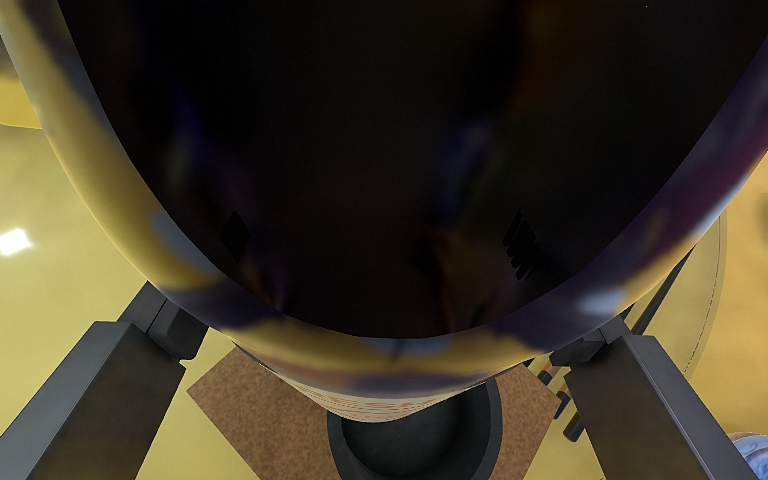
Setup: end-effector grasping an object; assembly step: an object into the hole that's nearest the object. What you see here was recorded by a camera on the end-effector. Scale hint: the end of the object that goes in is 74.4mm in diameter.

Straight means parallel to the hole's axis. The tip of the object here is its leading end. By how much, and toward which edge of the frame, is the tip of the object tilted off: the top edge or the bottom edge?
12° toward the bottom edge
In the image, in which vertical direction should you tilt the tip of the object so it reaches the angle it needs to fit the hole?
Up
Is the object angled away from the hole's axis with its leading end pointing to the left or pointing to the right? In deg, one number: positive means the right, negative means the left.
8
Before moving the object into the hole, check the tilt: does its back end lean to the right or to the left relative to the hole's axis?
Left
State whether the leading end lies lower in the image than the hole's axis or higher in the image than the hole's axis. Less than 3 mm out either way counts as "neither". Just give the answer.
Higher
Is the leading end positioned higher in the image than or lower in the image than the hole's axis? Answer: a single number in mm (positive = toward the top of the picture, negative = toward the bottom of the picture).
34.1
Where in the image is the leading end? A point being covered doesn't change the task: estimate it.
[373, 332]
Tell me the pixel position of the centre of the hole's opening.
[419, 406]
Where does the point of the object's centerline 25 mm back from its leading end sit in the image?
[375, 314]
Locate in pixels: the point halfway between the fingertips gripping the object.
[382, 184]
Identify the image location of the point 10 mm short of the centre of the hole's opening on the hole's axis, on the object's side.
[425, 409]
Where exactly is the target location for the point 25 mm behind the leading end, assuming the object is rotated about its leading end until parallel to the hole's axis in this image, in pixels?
[383, 328]
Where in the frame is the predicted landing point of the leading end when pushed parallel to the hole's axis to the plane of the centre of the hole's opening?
[368, 334]
